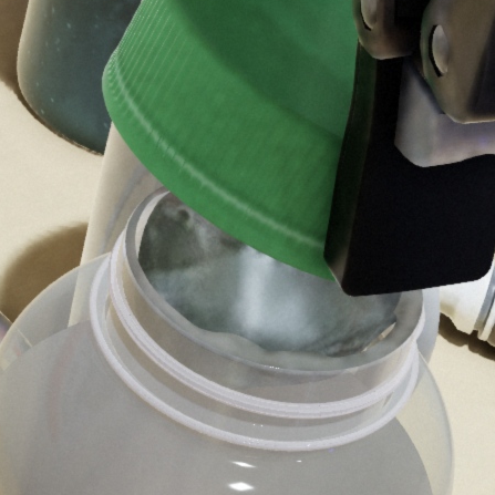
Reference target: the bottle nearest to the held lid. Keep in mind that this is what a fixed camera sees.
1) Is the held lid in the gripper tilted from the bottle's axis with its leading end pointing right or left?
left
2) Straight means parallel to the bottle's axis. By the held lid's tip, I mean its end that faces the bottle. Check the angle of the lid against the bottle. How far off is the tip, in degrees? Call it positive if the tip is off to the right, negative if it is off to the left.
-12°
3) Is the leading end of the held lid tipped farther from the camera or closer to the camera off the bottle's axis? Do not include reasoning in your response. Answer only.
closer
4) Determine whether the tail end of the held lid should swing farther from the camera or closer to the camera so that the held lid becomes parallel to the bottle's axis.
closer
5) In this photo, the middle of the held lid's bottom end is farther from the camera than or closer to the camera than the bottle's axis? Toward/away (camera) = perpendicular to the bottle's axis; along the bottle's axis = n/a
closer
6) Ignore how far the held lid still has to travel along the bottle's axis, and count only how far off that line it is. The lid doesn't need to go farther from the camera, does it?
Yes, it does.
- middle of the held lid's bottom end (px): (284, 158)
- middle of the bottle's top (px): (276, 263)
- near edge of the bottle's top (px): (246, 362)
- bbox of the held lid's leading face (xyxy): [101, 42, 455, 292]
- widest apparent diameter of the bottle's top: 310 px
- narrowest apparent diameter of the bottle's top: 188 px
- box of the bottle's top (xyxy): [122, 170, 424, 372]
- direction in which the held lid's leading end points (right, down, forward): [-0.49, 0.82, 0.29]
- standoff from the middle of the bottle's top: 23.3 mm
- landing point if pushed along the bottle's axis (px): (245, 280)
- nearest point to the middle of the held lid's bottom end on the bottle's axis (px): (315, 143)
